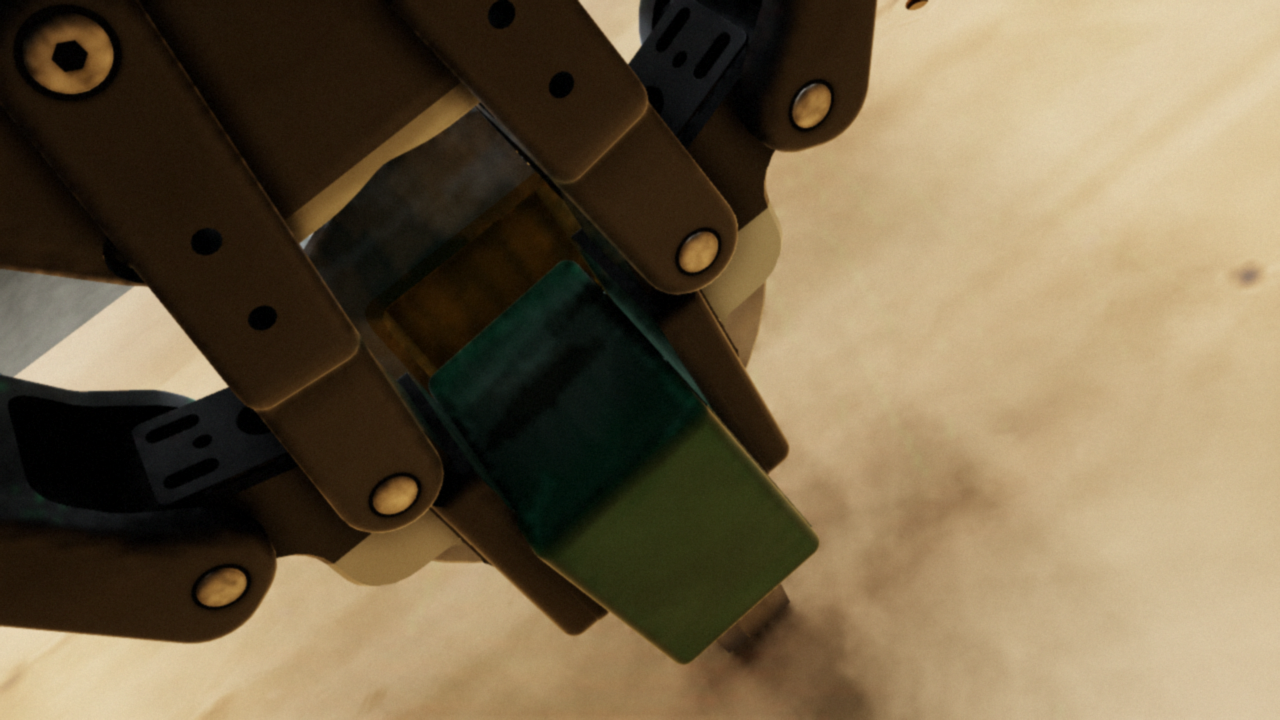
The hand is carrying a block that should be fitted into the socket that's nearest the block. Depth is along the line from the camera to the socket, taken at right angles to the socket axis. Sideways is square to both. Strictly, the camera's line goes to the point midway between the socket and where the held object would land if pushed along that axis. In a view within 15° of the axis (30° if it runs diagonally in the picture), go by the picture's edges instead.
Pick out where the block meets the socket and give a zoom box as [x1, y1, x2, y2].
[230, 10, 930, 710]
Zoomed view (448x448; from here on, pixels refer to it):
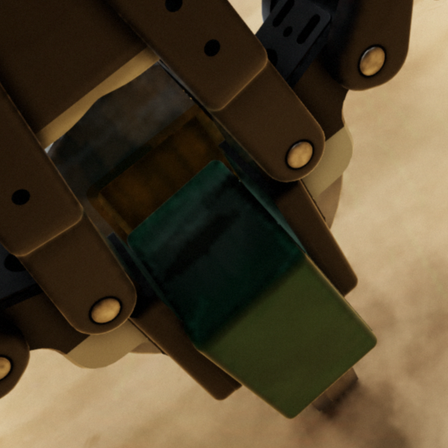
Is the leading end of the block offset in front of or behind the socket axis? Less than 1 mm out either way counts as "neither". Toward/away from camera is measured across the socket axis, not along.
behind
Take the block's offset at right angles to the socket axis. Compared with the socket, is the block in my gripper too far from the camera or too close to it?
It's too far from the camera.
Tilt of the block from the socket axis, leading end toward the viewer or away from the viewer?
toward
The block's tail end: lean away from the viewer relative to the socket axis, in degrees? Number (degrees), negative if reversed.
5
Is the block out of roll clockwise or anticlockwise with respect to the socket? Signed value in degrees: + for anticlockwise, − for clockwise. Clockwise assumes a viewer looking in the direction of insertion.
5
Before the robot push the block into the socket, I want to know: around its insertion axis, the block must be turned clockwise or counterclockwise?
Clockwise
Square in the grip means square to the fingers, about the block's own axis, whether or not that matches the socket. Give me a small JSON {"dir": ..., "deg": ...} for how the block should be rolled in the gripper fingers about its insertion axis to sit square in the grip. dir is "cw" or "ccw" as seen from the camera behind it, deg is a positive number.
{"dir": "cw", "deg": 5}
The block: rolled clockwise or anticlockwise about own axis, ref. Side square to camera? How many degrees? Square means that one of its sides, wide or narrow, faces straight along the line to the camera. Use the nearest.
anticlockwise, 5°
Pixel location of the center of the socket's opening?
x=199, y=215
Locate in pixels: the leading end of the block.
x=215, y=242
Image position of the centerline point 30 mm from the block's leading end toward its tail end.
x=282, y=327
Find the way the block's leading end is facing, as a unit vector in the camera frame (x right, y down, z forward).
[-0.48, -0.54, 0.69]
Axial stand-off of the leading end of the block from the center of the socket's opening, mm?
3.2 mm
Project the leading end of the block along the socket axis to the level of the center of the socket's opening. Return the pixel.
x=209, y=235
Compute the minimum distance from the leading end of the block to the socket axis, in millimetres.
6.1 mm
